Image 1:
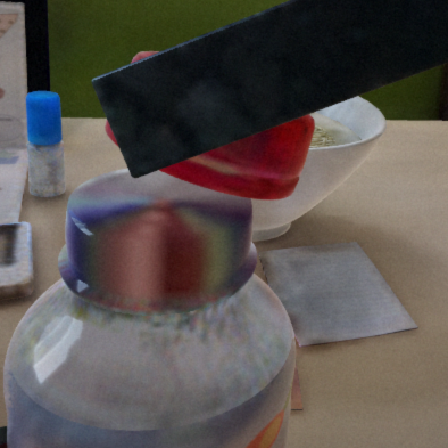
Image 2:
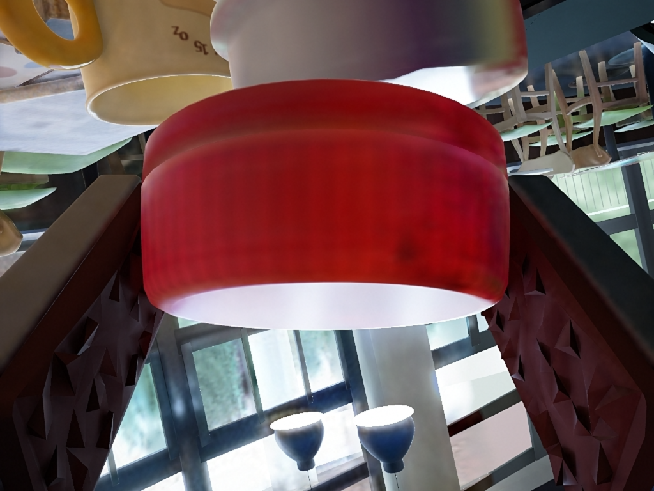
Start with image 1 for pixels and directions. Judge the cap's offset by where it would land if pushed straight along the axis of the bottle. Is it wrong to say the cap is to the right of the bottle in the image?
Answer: No
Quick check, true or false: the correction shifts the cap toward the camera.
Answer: True
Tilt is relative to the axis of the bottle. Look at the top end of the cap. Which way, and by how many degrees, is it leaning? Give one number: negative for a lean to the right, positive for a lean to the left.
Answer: -17°
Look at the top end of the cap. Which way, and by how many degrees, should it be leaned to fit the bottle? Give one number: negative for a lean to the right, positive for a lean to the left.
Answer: +17°
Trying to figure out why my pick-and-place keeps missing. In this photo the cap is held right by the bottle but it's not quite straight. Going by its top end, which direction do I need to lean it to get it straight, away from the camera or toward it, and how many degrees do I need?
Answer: Toward the camera, 7°
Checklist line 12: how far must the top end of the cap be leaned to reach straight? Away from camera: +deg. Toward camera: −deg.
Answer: -7°
